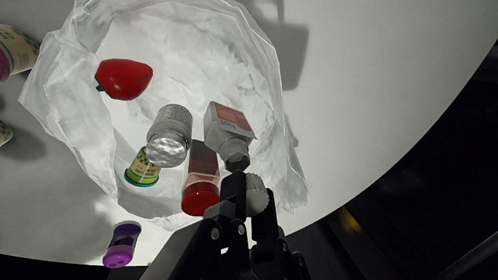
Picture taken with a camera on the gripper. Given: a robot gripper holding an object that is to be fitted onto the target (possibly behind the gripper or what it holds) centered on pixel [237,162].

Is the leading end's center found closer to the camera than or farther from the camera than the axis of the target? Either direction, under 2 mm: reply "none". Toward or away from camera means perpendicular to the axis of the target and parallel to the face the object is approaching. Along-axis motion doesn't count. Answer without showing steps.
Farther
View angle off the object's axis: 48.1°
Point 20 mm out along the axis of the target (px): (241, 177)
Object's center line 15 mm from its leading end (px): (248, 201)
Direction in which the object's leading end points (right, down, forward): [-0.24, -0.50, 0.83]
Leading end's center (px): (244, 187)
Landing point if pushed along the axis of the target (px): (238, 166)
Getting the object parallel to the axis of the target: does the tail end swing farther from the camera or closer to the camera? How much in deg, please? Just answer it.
Farther, 1.7°
